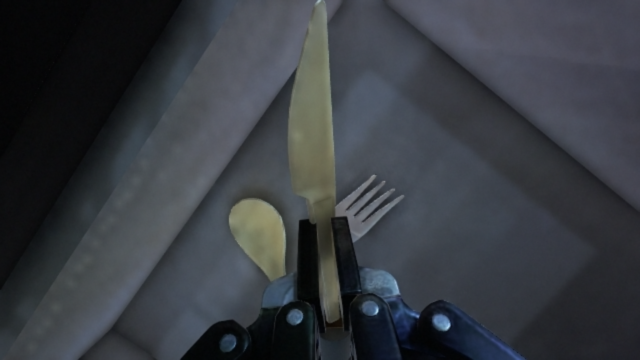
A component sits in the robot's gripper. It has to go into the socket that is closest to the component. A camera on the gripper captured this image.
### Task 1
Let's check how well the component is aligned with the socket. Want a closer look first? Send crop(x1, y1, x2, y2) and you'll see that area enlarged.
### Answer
crop(280, 260, 380, 360)
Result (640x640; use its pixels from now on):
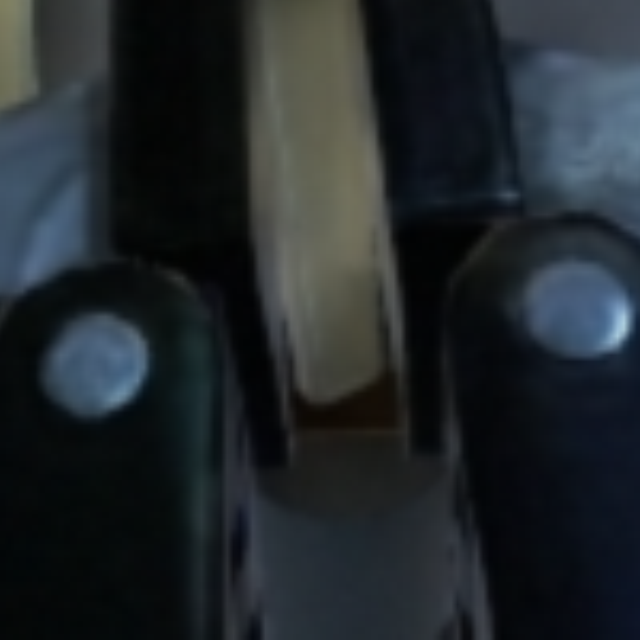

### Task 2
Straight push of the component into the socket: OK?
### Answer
No. Turn the component 25.7 deg clockwise, as seen from its tail end. Then guide it straight in.

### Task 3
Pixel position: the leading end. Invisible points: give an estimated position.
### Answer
(340, 384)

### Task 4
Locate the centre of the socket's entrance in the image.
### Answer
(339, 398)

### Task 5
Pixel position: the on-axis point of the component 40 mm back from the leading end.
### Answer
(313, 84)

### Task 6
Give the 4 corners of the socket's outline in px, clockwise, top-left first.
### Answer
(276, 369), (401, 365), (405, 429), (276, 432)

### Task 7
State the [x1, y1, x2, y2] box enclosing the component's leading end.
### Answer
[297, 354, 384, 415]

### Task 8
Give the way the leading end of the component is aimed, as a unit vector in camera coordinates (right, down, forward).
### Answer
[0.07, 0.81, 0.59]

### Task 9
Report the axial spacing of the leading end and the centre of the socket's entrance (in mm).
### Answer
2.1 mm

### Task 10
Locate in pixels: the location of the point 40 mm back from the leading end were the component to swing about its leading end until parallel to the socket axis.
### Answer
(324, 76)
